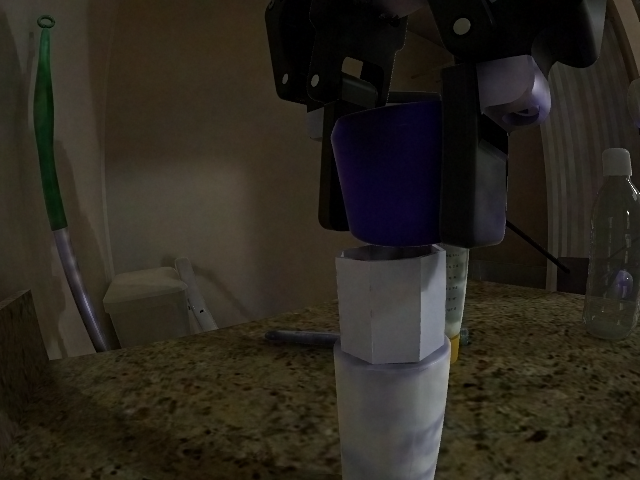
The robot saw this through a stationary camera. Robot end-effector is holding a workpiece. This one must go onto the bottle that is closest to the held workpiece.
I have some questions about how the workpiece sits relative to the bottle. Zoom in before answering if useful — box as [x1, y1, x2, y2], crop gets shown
[260, 0, 560, 300]
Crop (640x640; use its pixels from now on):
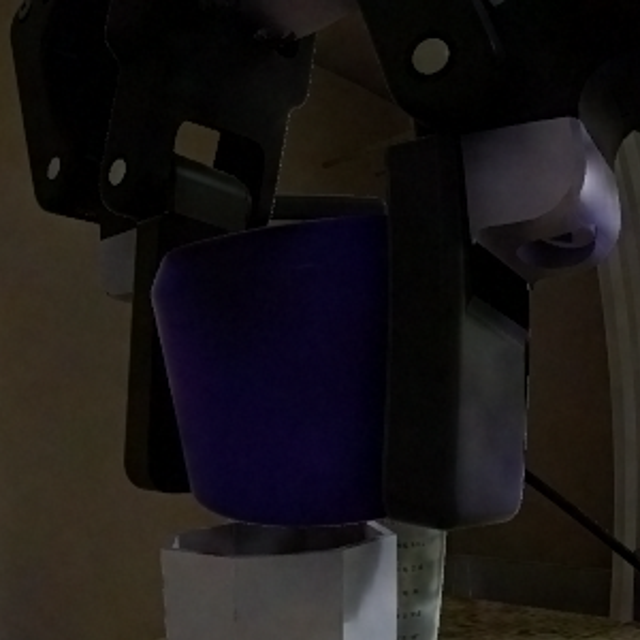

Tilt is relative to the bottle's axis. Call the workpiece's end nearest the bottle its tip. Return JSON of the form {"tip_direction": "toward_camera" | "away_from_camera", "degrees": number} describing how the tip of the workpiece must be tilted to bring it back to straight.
{"tip_direction": "toward_camera", "degrees": 13}

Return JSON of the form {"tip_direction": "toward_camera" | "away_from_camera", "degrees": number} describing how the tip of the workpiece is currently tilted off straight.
{"tip_direction": "away_from_camera", "degrees": 13}

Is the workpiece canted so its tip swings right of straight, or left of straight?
Right

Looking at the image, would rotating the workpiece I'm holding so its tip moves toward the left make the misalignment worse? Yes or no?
No
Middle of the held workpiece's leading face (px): (333, 479)
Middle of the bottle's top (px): (275, 534)
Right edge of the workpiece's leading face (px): (470, 463)
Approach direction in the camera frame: [0.08, 0.99, 0.11]
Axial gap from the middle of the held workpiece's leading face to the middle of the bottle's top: 7 mm
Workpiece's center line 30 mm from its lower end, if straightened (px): (313, 247)
